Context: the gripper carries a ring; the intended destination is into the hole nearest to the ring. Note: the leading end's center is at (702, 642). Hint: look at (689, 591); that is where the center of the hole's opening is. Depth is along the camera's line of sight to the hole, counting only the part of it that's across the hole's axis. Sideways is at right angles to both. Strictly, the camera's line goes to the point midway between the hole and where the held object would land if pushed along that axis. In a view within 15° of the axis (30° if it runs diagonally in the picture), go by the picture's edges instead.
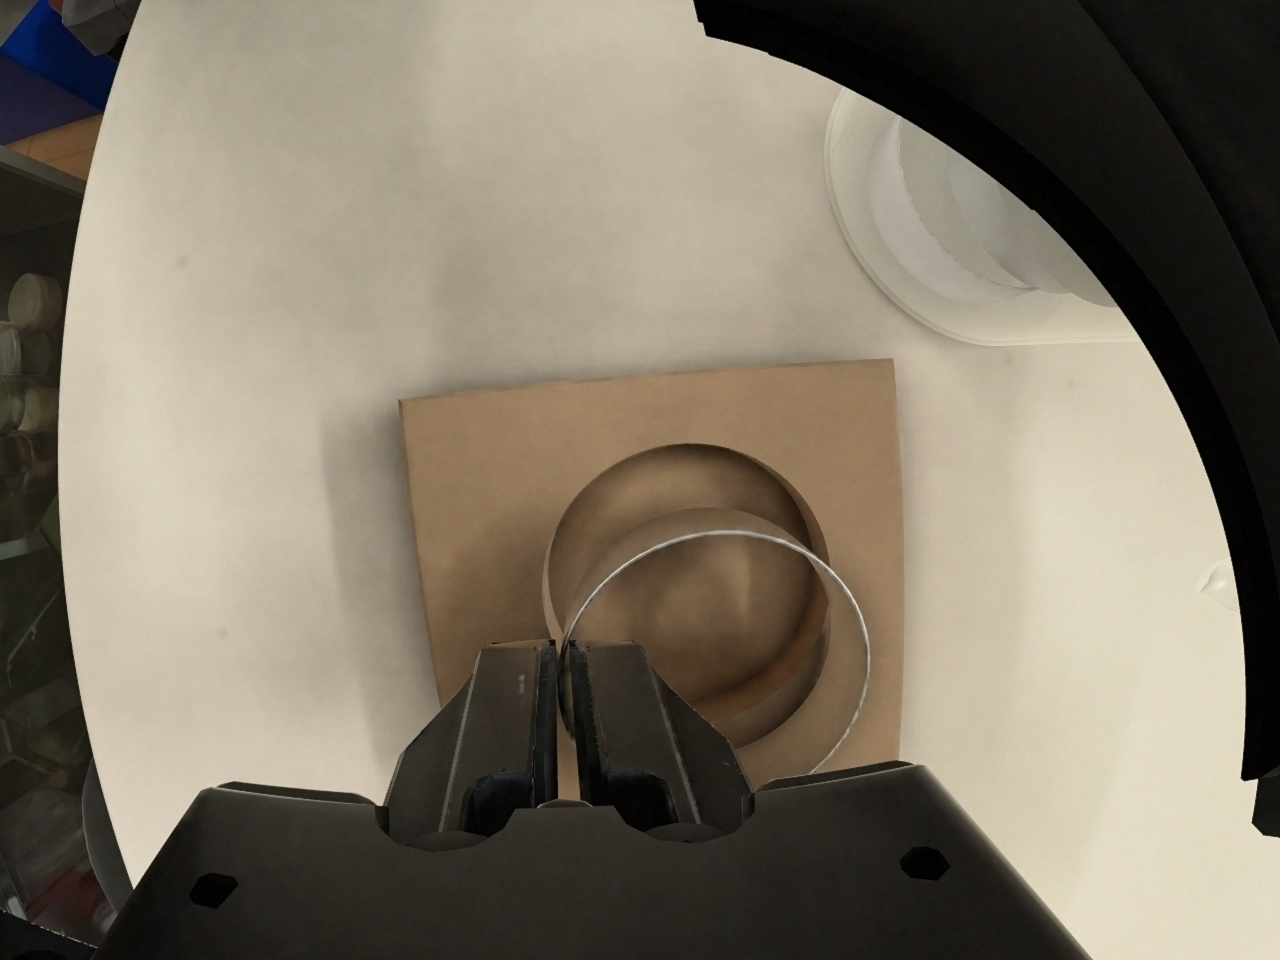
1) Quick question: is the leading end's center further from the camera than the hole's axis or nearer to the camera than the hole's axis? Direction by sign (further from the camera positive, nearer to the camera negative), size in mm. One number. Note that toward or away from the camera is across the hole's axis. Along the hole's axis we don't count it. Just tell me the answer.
9

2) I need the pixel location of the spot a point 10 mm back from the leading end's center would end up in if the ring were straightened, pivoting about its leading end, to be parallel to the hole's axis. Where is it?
(710, 663)

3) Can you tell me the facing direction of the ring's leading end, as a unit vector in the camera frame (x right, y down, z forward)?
[-0.05, -0.14, 0.99]

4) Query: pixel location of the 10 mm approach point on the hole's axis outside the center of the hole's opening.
(696, 607)

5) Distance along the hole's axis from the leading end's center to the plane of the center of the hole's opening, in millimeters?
2 mm

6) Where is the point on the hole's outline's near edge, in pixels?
(634, 454)

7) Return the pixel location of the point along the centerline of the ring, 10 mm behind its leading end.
(711, 666)

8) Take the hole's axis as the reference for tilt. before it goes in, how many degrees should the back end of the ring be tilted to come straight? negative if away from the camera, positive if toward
+3°

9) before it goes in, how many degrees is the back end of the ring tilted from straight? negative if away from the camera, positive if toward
-3°

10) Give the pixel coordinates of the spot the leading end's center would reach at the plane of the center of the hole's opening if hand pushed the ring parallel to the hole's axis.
(701, 639)

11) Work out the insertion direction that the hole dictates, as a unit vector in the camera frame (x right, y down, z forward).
[-0.03, -0.08, 1.00]
